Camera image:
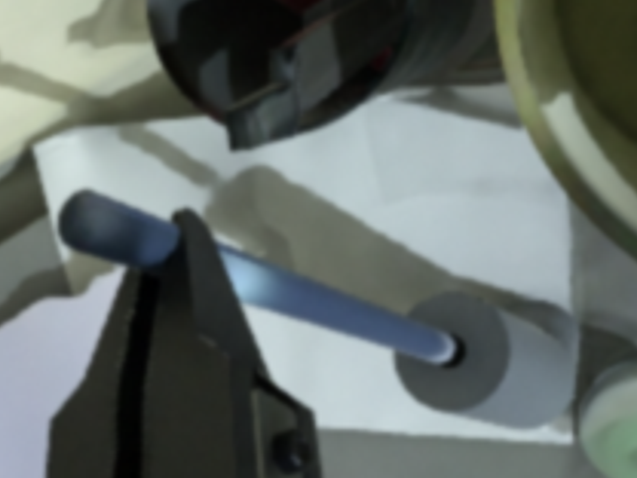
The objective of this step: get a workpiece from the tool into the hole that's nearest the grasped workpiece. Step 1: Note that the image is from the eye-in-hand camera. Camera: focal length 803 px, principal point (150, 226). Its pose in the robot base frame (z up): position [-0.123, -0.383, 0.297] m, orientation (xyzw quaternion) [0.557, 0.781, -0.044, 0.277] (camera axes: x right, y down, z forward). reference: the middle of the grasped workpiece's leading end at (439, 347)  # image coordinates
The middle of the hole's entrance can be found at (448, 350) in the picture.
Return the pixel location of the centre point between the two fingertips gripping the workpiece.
(175, 207)
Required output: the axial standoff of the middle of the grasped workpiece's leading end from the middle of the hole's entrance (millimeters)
5.7 mm
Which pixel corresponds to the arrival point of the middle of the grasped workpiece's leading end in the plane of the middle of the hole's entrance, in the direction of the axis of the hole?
(448, 350)
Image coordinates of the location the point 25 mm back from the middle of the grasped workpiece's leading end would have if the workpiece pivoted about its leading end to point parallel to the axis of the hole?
(396, 330)
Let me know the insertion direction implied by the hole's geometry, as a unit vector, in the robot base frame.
[0.35, 0.41, -0.84]
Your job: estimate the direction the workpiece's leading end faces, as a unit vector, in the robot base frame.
[0.36, 0.33, -0.87]
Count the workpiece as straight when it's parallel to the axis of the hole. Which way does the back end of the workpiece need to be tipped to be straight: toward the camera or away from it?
The back end needs to be tipped away from the camera.
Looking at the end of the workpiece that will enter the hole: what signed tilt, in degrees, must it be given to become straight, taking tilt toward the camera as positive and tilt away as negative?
5°
